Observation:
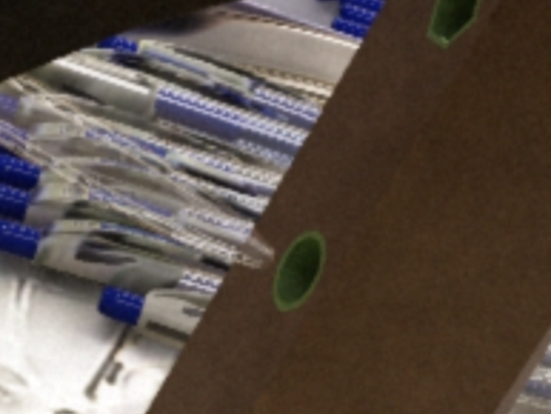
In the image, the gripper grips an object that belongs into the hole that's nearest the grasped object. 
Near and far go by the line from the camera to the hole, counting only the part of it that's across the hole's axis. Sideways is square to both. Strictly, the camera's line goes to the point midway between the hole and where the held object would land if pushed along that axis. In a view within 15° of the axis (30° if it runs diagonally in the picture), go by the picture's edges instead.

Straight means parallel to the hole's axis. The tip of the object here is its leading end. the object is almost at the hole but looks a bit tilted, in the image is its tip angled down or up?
its tip is angled down.
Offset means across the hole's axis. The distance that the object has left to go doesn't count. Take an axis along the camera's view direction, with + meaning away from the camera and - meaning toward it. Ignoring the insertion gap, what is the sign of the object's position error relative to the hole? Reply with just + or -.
-
